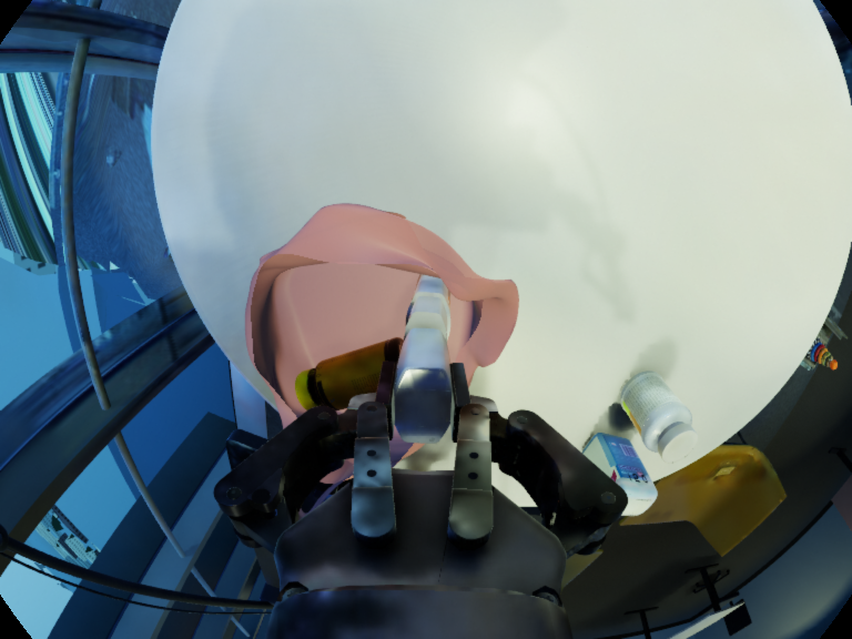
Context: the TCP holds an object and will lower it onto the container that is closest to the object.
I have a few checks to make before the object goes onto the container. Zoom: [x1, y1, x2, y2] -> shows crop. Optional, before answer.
[330, 280, 520, 470]
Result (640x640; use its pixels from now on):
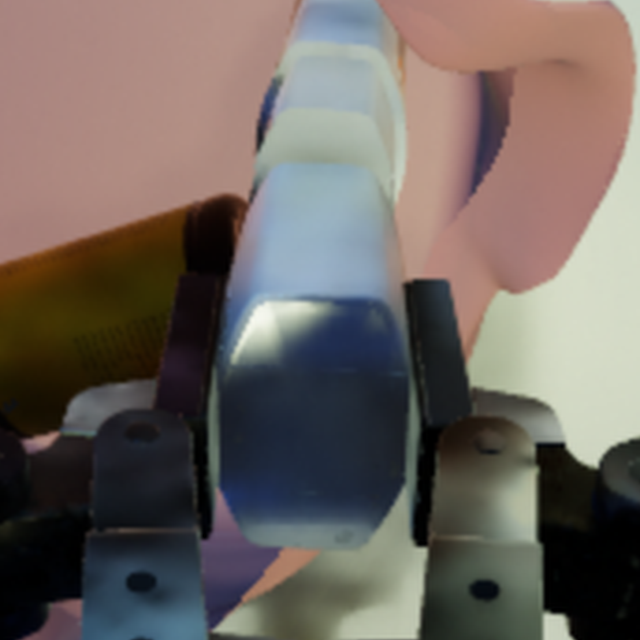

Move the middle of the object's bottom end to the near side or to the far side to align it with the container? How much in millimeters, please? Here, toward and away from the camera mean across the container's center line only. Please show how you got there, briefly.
Leading end at (317, 282), container at (320, 216)
Gap along the axis ≈ 4.4 mm
Pushed straight on, it lands at (319, 269)
Its miss has a component of 52.4 px to the far side
Scale that way ≈ 4.97 px/mm
Offset = 52.4 / 4.97 = 10.5 mm
=> Near side, 10.5 mm

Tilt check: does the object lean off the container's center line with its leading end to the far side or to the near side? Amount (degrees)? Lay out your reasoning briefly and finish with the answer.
Leading end at (317, 282)
30 mm back along its center line: (314, 378)
If it were straight, that would be at (302, 381)
The difference has a component of 4.6 px to the near side
At about 5.31 px/mm, that's 4.6 / 5.31 = 0.9 mm
Its back end leans asin(0.9 / 30) = 2° that way, so its leading end points to the far side
=> Far side, 2°
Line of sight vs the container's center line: 28°
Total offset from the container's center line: 10.6 mm
